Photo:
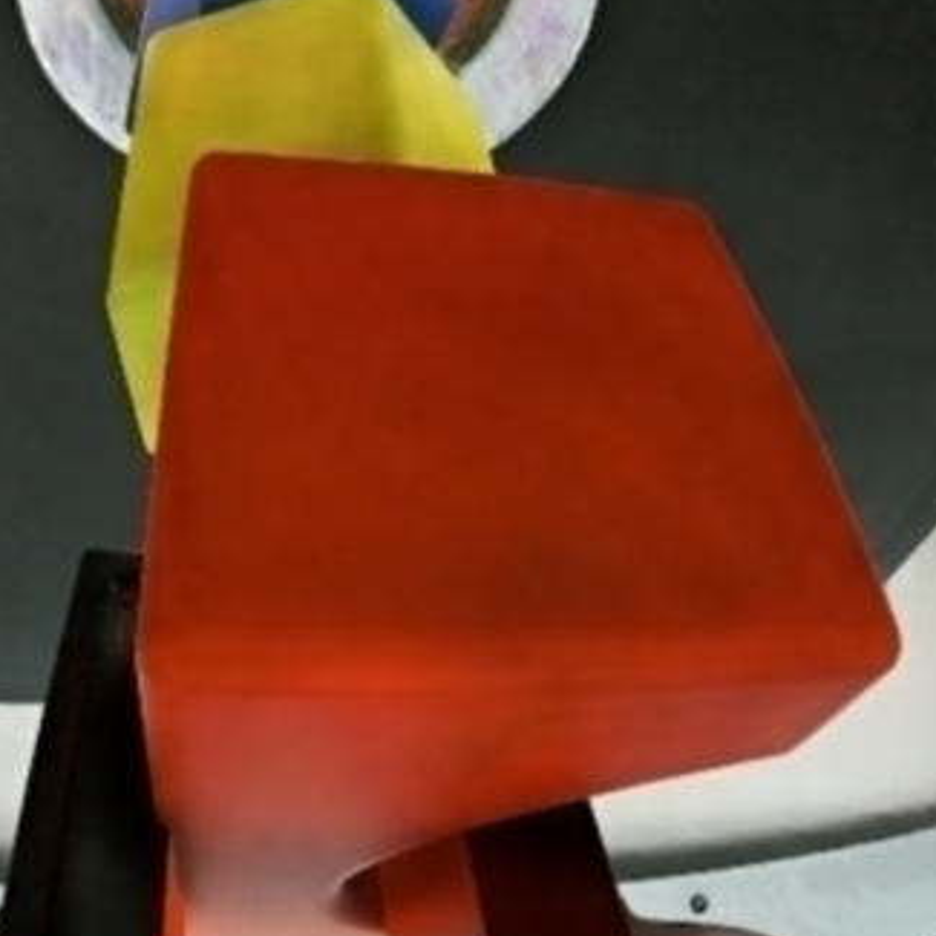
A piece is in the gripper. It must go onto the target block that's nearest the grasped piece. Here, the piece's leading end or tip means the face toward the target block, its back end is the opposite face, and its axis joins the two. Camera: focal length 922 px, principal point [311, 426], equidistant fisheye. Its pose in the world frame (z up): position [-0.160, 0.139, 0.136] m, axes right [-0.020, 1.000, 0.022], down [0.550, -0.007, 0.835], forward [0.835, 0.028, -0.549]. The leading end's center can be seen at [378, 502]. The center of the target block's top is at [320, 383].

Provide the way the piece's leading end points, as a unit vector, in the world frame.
[0.14, 0.00, -0.99]
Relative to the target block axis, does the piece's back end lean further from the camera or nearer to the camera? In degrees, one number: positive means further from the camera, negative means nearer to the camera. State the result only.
-8
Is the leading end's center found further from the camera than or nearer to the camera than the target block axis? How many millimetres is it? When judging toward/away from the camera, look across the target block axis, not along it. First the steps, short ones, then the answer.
Leading end at [378, 502], target block at [320, 383]
Gap along the axis ≈ 16.1 mm
Pushed straight on, it lands at [366, 336]
Its miss has a component of 44.3 px nearer to the camera
Scale that way ≈ 6.83 px/mm
Offset = 44.3 / 6.83 = 6.5 mm
So: 6.5 mm nearer
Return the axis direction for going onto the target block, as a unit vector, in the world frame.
[0.00, 0.00, -1.00]
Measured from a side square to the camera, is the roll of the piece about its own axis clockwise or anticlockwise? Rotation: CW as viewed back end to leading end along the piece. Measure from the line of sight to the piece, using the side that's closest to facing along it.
Clockwise
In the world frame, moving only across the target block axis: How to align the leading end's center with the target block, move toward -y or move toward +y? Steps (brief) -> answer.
Move to the right ≈ -4.3 mm, along [-0.08, 1.00, 0.00]
Move further from the camera ≈ 6.5 mm, along [1.00, 0.08, 0.00]
y: -4.3 × 1.0 + 6.5 × 0.08 = -3.8 mm
So: -y
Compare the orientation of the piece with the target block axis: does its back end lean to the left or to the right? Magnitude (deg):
1 degree right
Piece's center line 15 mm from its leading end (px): [392, 680]
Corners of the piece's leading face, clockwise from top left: [192, 138], [707, 195], [466, 677], [185, 671]
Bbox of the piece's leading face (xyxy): [185, 138, 707, 677]
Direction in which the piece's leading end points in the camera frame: [-0.02, -0.75, 0.66]
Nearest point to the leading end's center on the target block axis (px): [325, 542]
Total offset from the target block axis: 7.8 mm
